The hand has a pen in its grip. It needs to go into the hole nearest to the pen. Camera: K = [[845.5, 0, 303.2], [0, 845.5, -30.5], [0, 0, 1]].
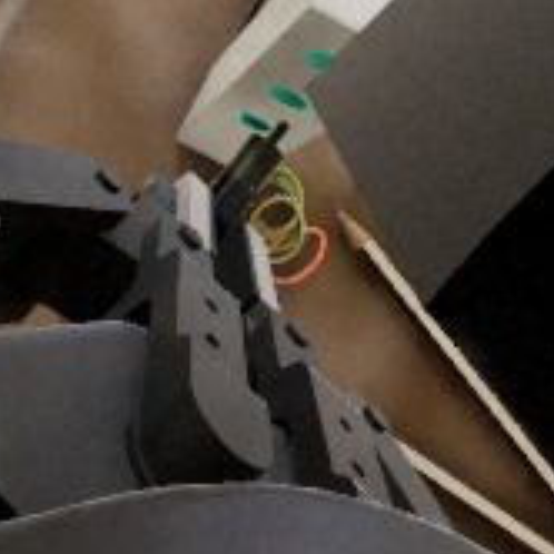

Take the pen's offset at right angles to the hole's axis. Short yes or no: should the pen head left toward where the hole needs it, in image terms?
Yes
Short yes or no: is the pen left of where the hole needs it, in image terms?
No
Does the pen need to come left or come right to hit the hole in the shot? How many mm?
Left, 2.3 mm
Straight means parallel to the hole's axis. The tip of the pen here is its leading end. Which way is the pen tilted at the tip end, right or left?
Right
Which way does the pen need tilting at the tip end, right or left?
Left
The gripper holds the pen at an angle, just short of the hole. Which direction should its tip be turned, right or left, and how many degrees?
Left, 13 degrees
